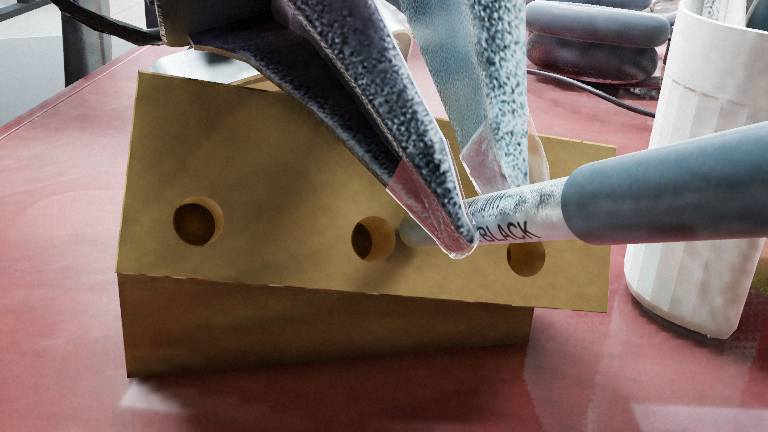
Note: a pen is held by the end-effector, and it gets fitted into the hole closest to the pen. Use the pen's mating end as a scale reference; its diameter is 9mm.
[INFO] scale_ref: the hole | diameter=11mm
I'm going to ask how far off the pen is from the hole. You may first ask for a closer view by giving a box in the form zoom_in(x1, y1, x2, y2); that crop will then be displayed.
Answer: zoom_in(280, 90, 510, 320)
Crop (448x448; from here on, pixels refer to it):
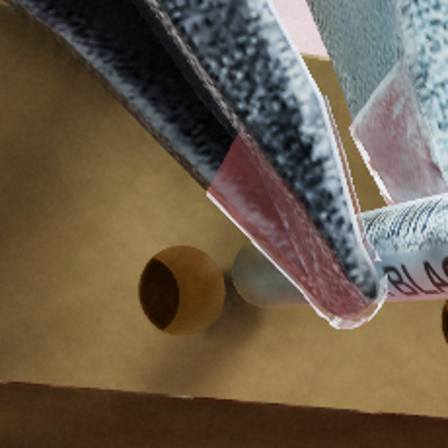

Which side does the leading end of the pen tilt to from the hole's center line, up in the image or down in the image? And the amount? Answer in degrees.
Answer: 0°

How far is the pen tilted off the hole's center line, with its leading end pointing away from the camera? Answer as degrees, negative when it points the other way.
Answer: +1

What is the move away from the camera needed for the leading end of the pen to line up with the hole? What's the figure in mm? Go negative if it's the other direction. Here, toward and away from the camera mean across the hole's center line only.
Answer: -10.0

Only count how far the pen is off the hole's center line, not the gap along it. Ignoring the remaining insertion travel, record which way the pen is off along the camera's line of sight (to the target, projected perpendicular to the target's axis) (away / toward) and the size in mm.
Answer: Away, 10.0 mm

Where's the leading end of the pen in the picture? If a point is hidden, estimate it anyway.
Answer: [263, 272]

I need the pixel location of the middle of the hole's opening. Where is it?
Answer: [182, 290]

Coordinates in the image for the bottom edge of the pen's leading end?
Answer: [268, 307]

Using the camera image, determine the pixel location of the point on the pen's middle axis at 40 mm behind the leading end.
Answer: [400, 253]

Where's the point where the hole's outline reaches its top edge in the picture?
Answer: [176, 245]

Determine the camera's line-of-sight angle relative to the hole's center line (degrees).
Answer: 18°

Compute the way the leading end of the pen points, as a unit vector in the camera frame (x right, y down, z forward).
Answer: [-0.29, 0.06, 0.95]

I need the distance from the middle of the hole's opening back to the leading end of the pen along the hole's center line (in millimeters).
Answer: 2.2 mm

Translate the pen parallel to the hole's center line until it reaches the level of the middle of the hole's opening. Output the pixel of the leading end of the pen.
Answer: [257, 273]

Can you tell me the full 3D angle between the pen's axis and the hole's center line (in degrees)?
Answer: 1°
